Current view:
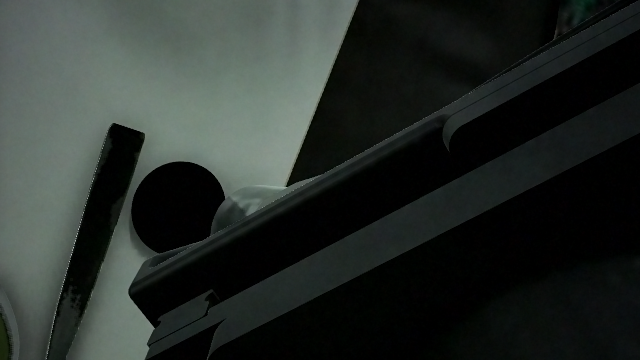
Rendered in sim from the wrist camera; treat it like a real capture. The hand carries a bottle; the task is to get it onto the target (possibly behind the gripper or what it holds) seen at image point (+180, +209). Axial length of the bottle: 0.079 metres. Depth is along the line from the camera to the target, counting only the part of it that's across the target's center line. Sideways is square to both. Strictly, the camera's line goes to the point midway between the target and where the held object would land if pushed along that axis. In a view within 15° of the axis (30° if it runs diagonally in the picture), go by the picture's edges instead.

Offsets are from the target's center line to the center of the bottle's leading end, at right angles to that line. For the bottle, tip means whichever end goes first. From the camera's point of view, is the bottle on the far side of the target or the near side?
The far side

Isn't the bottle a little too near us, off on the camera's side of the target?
No

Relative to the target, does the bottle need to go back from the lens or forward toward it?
Forward toward the lens, 19.8 mm.

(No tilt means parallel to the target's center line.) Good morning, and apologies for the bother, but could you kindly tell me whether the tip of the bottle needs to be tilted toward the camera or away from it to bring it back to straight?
Toward

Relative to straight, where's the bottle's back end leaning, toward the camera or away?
It's leaning toward the camera.

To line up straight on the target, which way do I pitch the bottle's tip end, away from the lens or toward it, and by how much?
Toward the lens, 3°

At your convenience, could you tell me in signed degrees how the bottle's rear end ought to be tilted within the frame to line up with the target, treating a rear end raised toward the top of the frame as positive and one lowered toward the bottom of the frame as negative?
-4°

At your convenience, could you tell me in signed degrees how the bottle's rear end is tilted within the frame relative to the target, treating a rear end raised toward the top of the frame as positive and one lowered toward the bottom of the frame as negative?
+4°

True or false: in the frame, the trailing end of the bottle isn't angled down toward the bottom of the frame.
True
